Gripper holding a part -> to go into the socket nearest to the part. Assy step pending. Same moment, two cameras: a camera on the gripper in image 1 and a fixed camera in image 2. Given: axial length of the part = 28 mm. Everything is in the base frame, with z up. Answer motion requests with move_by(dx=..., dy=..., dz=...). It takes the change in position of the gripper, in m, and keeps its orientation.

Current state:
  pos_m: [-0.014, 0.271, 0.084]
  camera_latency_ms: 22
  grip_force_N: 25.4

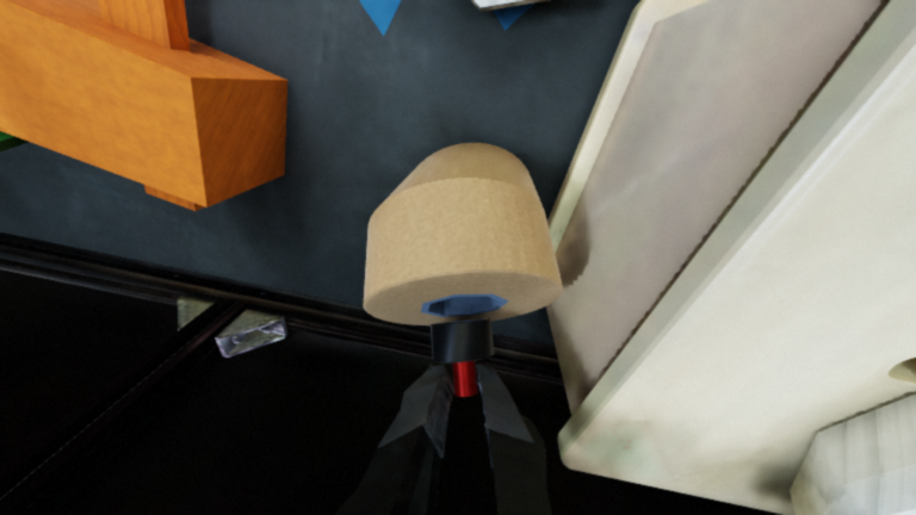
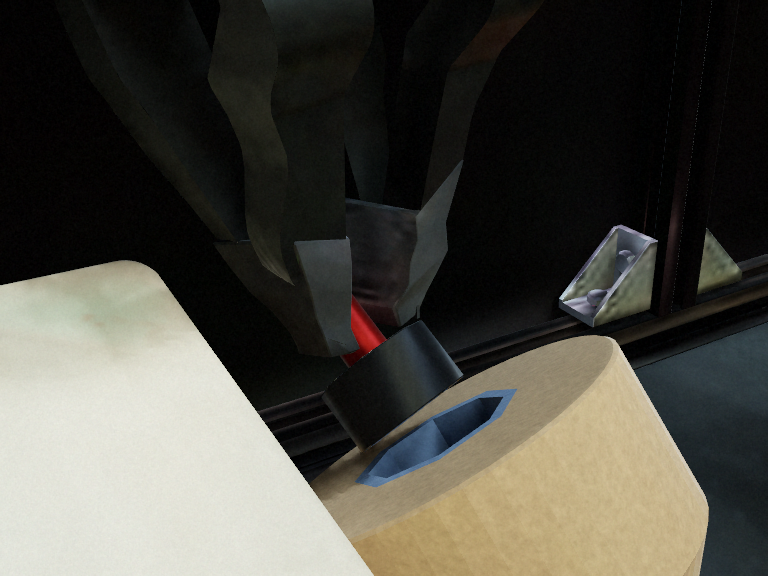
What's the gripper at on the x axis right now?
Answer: -0.014 m
